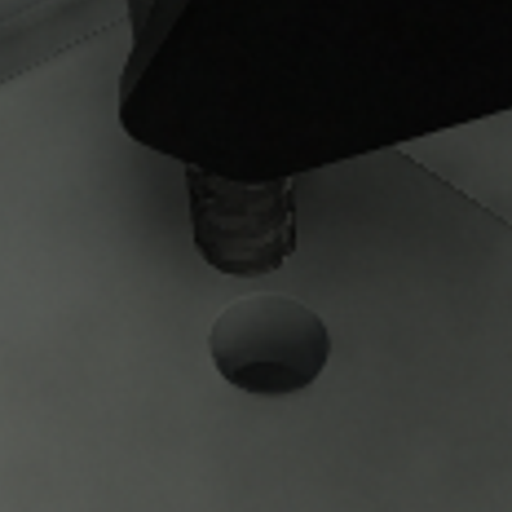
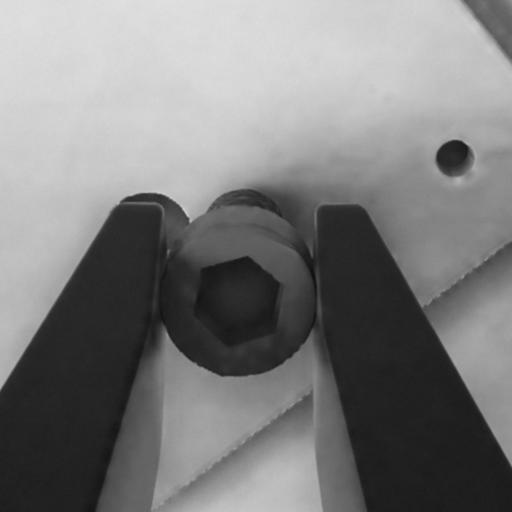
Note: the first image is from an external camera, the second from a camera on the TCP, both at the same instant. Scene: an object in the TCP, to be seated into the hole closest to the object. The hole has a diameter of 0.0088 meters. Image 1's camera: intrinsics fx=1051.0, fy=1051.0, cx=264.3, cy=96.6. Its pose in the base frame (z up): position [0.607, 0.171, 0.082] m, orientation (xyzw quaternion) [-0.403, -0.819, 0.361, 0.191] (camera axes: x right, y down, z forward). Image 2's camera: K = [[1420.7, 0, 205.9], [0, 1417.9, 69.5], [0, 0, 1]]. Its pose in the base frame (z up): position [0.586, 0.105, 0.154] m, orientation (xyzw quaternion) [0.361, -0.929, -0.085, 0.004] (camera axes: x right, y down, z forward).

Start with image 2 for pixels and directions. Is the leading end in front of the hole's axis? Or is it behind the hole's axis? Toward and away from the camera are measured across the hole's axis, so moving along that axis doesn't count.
In front

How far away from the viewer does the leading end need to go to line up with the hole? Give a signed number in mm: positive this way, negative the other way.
+3.1

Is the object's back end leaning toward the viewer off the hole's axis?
Yes

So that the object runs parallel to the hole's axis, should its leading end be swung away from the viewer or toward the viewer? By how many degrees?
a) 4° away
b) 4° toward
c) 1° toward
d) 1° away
b
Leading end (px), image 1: (245, 239)
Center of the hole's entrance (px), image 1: (269, 340)
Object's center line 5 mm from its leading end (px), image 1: (241, 197)
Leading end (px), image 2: (243, 228)
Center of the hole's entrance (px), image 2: (148, 235)
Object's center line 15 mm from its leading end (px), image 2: (240, 263)
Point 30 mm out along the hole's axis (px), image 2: (113, 338)
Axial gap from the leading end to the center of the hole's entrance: 0.5 mm
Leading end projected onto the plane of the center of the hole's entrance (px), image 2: (243, 227)
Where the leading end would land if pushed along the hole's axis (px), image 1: (245, 243)

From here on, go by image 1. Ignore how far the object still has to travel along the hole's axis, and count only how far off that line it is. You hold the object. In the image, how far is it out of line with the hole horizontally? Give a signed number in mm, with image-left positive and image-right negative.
+2.1 mm
